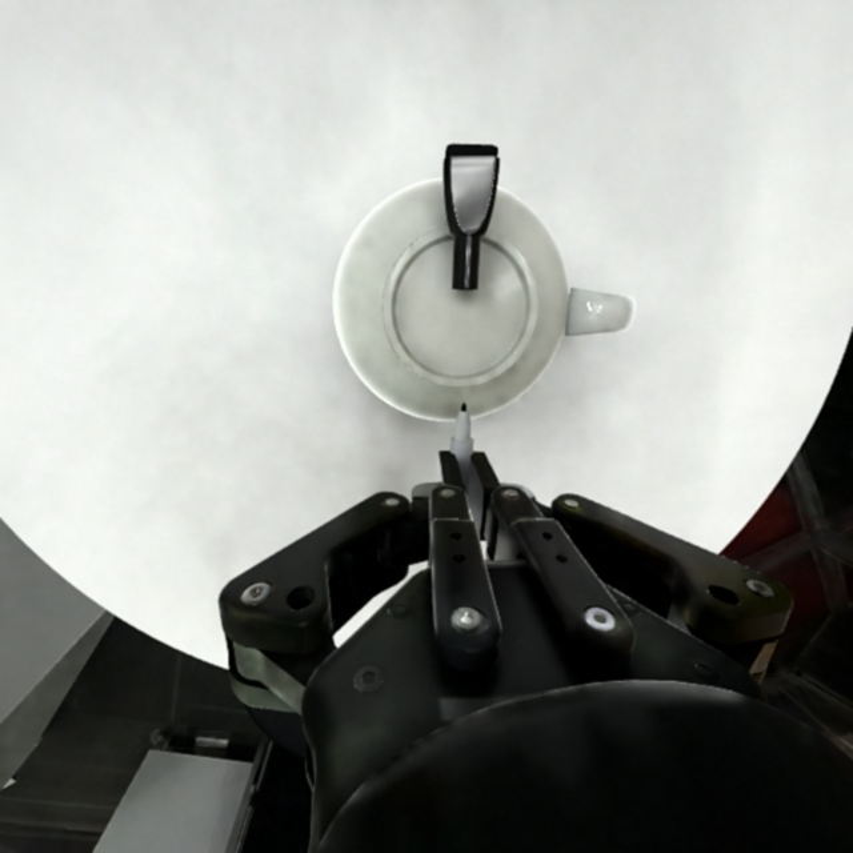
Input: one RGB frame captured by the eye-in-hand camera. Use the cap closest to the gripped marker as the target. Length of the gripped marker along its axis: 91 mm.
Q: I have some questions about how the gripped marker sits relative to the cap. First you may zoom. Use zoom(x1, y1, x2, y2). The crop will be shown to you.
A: zoom(340, 210, 630, 500)
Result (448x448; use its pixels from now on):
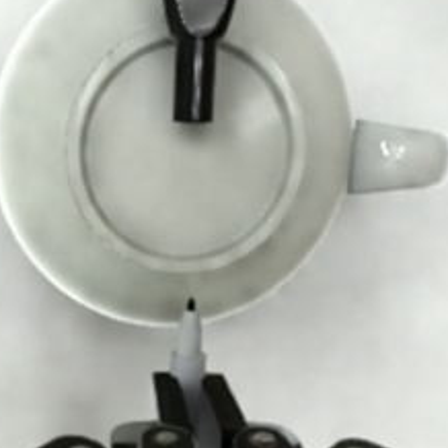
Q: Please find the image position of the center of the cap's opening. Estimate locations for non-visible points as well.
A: [192, 122]
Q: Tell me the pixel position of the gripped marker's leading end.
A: [191, 296]
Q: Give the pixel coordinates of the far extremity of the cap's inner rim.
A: [192, 123]
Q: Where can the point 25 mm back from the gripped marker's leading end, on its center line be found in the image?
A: [186, 384]
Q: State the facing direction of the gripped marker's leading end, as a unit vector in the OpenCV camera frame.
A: [0.03, -0.97, -0.23]
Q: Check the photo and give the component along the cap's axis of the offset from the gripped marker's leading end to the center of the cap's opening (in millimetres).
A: 44.2 mm
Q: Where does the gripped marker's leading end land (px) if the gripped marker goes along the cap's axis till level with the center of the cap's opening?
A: [200, 122]
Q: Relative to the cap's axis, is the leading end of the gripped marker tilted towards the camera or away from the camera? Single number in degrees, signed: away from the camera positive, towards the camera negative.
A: 4
